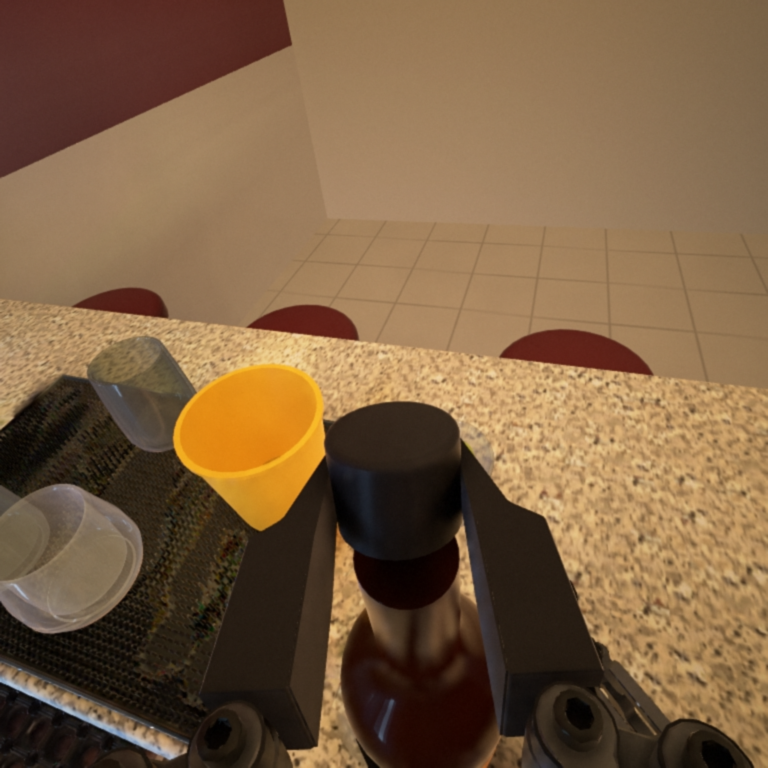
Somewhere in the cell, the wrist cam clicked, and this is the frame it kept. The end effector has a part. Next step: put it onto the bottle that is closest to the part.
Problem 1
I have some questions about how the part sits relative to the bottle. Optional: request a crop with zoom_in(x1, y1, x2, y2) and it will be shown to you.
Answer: zoom_in(250, 350, 550, 650)
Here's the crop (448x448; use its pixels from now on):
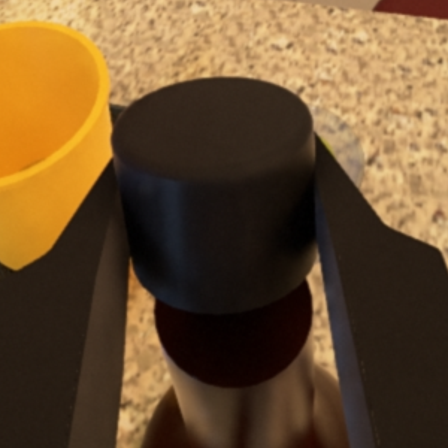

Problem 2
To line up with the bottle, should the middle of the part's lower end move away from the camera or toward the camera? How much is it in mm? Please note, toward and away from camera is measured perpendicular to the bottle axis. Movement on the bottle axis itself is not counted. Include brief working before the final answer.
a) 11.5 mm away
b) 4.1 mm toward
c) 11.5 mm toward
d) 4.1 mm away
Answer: Leading end at [223, 243], bottle at [232, 301]
Gap along the axis ≈ 12.6 mm
Pushed straight on, it lands at [229, 279]
Its miss has a component of 22.3 px away from the camera
Scale that way ≈ 5.41 px/mm
Offset = 22.3 / 5.41 = 4.1 mm
Answer: b

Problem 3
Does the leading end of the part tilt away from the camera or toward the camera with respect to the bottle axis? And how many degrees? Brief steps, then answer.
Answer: Leading end at [223, 243]
20 mm back along its center line: [212, 139]
If it were straight, that would be at [212, 174]
The difference has a component of 39.6 px away from the camera
At about 5.43 px/mm, that's 39.6 / 5.43 = 7.3 mm
Its top leans asin(7.3 / 20) = 21° that way, so its leading end points toward the camera
Answer: Toward, 21°

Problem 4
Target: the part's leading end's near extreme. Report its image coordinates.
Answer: [236, 313]

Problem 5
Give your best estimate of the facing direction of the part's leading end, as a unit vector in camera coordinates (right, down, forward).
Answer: [0.10, 0.92, 0.39]
